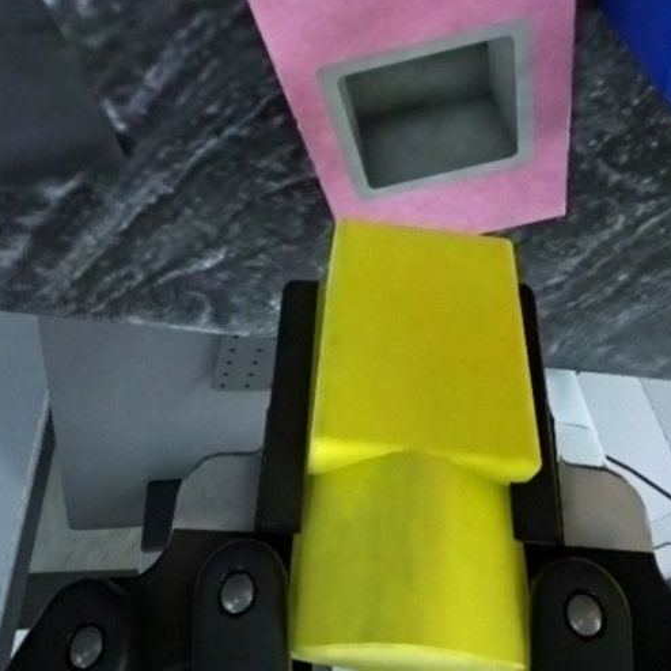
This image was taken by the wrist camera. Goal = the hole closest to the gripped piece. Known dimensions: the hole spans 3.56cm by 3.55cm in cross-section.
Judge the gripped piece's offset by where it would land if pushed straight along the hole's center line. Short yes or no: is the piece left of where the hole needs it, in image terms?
Yes

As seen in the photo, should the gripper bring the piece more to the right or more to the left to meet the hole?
It should bring it more to the right.

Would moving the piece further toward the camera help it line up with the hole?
Yes

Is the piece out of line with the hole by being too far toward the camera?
No

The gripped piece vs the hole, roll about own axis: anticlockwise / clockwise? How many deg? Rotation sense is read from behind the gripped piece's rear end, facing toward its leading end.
19 degrees clockwise

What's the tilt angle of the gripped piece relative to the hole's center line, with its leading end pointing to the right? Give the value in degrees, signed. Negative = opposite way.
11

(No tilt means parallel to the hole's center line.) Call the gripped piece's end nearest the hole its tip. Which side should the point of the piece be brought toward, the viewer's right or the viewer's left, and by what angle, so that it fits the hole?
The viewer's left, 11°

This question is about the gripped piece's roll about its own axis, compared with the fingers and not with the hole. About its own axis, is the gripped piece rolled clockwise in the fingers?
yes
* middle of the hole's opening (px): [434, 120]
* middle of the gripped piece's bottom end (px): [410, 276]
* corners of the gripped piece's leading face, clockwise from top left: [336, 216], [514, 238], [470, 325], [323, 308]
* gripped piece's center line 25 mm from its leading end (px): [409, 405]
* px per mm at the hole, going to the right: 4.7
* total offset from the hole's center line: 16.1 mm
